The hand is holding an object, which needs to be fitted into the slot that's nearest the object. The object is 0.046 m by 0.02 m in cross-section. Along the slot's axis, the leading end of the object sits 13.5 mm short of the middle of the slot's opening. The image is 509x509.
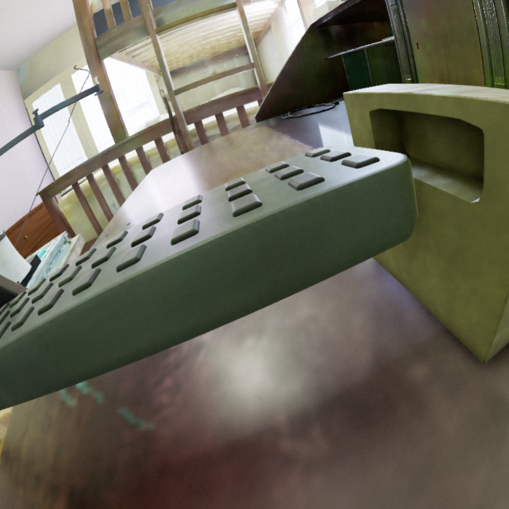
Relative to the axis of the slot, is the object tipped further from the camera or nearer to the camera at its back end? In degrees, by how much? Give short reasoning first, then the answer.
If it were straight, the object would be seen about 62° from end-on
It's seen about 62° from end-on
Its back end leans 62 - 62 = 0°
=> 0°
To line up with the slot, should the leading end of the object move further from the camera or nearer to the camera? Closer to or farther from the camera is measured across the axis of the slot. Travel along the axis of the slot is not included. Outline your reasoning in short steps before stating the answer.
Leading end at [374, 176], slot at [417, 147]
Gap along the axis ≈ 13.5 mm
Pushed straight in, it lands at [411, 163]
Its miss has a component of 11.6 px further from the camera
Scale that way ≈ 2.01 px/mm
Offset = 11.6 / 2.01 = 5.8 mm
=> nearer
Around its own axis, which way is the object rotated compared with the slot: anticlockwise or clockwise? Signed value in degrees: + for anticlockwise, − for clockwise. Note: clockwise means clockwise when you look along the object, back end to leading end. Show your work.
Across its leading end, its midline runs from [367, 146] to [380, 205]
Matched to the slot, that would run from [369, 146] to [378, 204]
So it's rolled about 6° anticlockwise
=> 6
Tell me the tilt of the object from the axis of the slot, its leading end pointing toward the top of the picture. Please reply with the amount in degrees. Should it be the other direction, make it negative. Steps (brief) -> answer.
Leading end at [374, 176]
50 mm back along its center line: [201, 248]
If it were straight, that would be at [200, 246]
The difference has a component of 1.3 px toward the bottom of the picture
At about 4.01 px/mm, that's 1.3 / 4.01 = 0.3 mm
Its back end leans asin(0.3 / 50) = 0° that way
=> 0
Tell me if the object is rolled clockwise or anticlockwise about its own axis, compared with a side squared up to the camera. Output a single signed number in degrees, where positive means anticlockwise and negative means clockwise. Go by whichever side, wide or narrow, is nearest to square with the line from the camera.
-19
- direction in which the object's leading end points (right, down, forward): [0.90, -0.40, 0.18]
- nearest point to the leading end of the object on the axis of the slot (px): [379, 159]
